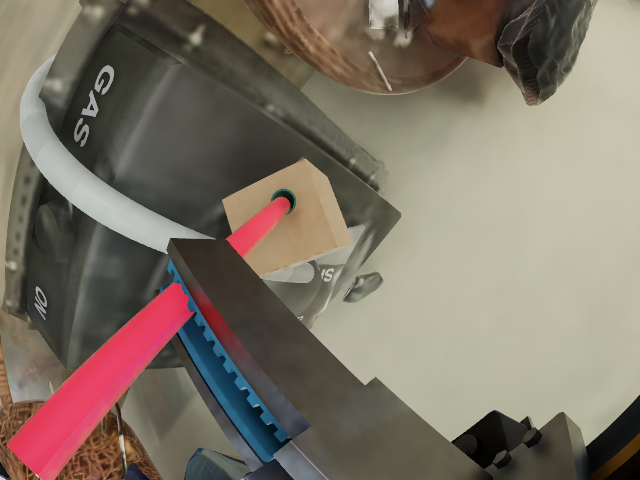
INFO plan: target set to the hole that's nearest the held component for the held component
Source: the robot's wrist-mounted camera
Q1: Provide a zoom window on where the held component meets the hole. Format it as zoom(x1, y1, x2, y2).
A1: zoom(210, 150, 310, 250)
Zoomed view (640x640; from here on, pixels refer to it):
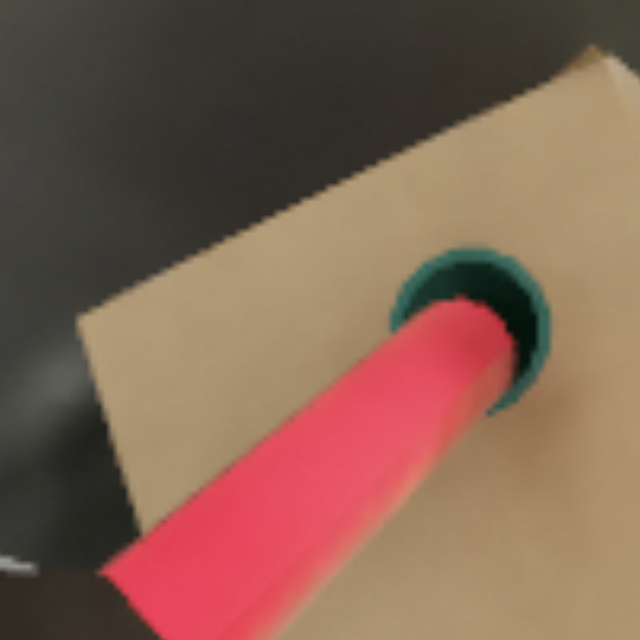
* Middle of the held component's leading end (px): x=457, y=357

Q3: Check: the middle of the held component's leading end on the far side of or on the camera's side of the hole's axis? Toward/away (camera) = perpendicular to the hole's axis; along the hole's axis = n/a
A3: Camera's side

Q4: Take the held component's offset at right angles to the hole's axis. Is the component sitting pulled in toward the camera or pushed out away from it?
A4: Pulled in toward the camera, 1.5 mm.
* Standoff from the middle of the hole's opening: 4.1 mm
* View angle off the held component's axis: 18.5°
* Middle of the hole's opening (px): x=468, y=332

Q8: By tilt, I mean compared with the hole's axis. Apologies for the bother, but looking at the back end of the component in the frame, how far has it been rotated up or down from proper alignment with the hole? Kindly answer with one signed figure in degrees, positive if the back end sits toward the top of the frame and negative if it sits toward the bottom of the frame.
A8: -15.2°

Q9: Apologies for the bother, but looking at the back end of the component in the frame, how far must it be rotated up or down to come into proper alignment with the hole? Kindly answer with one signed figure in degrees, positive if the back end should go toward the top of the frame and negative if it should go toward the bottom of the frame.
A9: +15.2°

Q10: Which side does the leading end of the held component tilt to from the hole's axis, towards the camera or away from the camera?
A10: Away

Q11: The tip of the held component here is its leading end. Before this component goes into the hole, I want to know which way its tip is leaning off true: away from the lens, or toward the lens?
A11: Away from the lens
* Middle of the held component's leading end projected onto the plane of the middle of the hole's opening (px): x=476, y=362
